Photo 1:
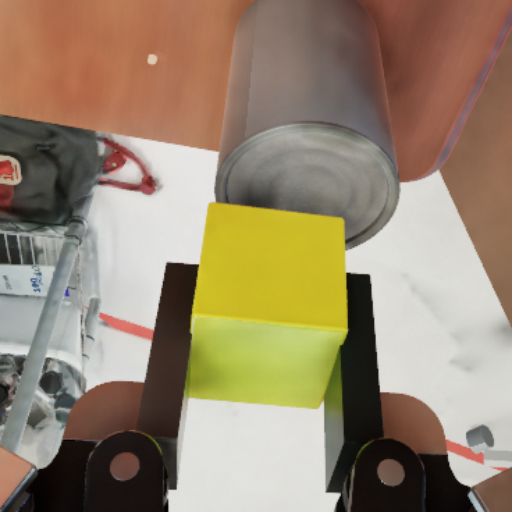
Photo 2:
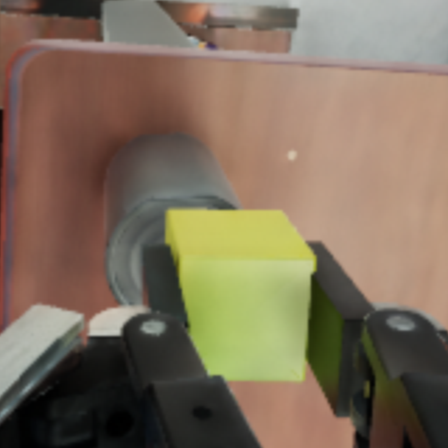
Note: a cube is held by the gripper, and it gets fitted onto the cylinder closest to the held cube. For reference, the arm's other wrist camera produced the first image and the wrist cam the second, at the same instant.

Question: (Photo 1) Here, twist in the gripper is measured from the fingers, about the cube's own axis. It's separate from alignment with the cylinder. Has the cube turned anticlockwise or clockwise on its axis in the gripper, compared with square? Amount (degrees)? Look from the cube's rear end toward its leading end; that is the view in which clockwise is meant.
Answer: 2° clockwise

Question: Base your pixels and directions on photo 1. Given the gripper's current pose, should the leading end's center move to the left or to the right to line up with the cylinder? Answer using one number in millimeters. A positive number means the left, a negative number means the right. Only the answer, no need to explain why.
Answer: -8.7

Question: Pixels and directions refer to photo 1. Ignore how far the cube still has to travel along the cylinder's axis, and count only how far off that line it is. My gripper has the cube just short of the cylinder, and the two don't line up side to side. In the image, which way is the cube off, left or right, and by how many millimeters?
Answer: Left, 8.7 mm

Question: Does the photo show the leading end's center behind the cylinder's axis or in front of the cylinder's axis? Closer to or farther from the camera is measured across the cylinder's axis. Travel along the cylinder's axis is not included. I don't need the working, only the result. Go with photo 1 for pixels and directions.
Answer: Behind

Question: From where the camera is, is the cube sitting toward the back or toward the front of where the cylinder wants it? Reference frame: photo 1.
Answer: back

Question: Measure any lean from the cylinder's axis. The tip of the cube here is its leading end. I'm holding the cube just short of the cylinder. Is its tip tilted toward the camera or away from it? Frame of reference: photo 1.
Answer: Toward the camera.

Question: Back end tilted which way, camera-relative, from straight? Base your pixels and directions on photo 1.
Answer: Away from the camera.
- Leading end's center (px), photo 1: (268, 253)
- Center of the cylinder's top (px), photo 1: (307, 194)
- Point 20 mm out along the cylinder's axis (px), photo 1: (307, 259)
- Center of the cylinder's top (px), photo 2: (182, 263)
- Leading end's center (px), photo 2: (220, 264)
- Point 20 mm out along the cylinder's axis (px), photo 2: (191, 299)
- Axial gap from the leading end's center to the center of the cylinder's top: 13.6 mm
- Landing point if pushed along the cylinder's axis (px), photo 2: (212, 242)
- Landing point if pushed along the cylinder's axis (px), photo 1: (270, 210)

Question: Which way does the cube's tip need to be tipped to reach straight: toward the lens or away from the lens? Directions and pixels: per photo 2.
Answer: Toward the lens, by 2°.

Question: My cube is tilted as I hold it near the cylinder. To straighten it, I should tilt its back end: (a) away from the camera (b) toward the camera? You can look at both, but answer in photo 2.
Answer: a
